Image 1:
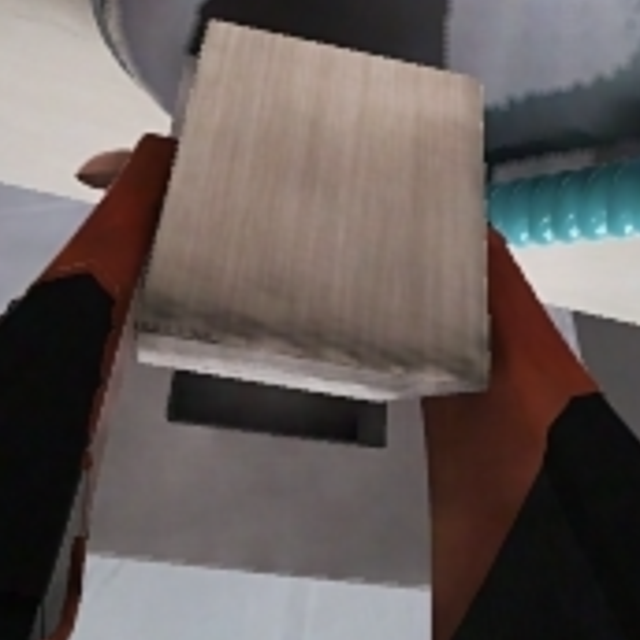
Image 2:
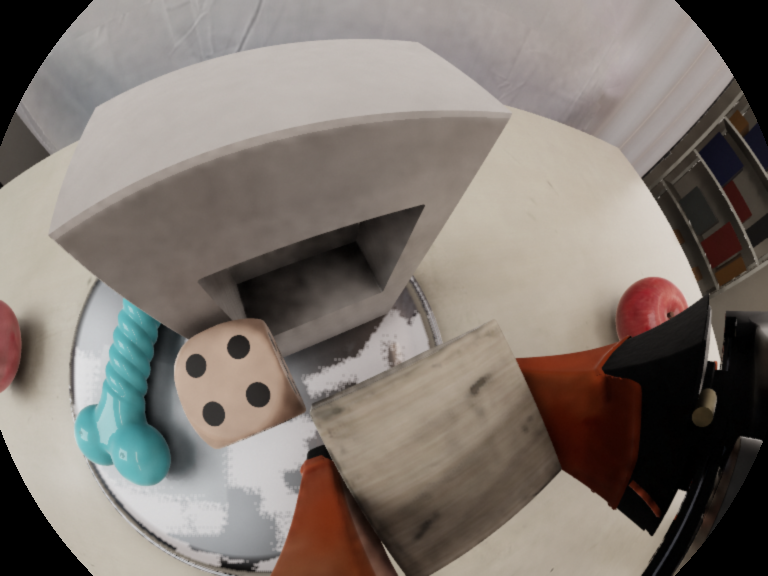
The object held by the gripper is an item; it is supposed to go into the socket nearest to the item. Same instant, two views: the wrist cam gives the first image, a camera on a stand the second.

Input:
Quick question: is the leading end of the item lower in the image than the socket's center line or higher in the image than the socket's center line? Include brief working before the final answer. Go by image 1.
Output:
Leading end at (278, 255), socket at (290, 314)
Gap along the axis ≈ 28.0 mm
Pushed straight in, it lands at (260, 275)
Its miss has a component of 38.3 px toward the top of the picture
Scale that way ≈ 4.26 px/mm
Offset = 38.3 / 4.26 = 9.0 mm
Answer: higher
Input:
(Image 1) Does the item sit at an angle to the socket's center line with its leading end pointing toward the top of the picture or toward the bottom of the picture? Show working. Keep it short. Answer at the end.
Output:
Leading end at (278, 255)
30 mm back along its center line: (309, 216)
If it were straight, that would be at (306, 224)
The difference has a component of 8.2 px toward the top of the picture
At about 5.82 px/mm, that's 8.2 / 5.82 = 1.4 mm
Its tail end leans asin(1.4 / 30) = 3° that way, so its leading end points toward the bottom of the picture
Answer: down
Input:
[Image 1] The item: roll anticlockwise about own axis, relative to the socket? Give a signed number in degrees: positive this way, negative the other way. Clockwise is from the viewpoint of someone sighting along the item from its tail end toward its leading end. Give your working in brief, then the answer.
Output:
Across its leading end, its midline runs from (165, 234) to (386, 276)
Matched to the socket, that would run from (165, 237) to (386, 273)
So it's rolled about 2° clockwise
Answer: -2
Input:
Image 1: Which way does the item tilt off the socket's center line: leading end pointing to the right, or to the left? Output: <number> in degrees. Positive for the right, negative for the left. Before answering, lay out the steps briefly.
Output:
Leading end at (278, 255)
30 mm back along its center line: (309, 216)
If it were straight, that would be at (306, 224)
The difference has a component of 3.4 px to the right
At about 5.71 px/mm, that's 3.4 / 5.71 = 0.6 mm
Its tail end leans asin(0.6 / 30) = 1° that way, so its leading end points to the left
Answer: -1
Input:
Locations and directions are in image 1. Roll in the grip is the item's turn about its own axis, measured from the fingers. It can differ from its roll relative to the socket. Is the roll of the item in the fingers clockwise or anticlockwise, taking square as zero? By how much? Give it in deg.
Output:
1° clockwise
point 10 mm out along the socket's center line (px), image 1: (297, 310)
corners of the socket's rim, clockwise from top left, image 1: (205, 195), (394, 226), (385, 449), (164, 421)
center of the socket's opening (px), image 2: (319, 288)
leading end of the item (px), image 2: (387, 371)
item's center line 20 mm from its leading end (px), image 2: (417, 431)
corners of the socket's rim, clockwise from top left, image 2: (196, 280), (426, 203), (382, 291), (255, 343)
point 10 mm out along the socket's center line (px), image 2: (334, 320)
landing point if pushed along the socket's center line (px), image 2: (345, 288)
